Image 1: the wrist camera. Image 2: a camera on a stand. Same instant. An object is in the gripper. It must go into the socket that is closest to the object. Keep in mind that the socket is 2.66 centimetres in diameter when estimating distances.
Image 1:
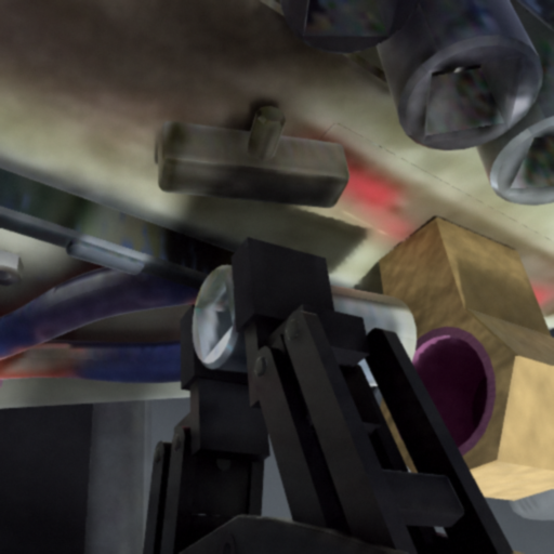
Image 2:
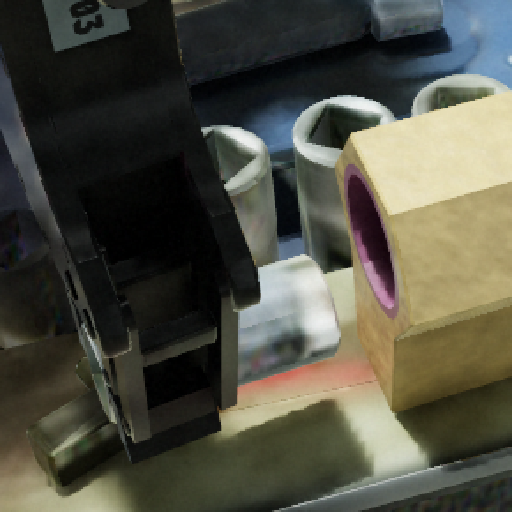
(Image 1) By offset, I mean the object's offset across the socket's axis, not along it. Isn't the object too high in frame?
Yes
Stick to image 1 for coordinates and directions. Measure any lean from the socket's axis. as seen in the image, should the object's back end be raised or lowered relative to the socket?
it should be raised.
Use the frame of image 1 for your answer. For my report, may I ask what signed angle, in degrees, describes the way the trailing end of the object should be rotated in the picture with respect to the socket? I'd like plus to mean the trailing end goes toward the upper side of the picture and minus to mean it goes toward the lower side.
+5°
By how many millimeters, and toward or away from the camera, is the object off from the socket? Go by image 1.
8.4 mm away from the camera.
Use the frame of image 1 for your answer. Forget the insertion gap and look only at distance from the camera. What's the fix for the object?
Move it toward the camera.
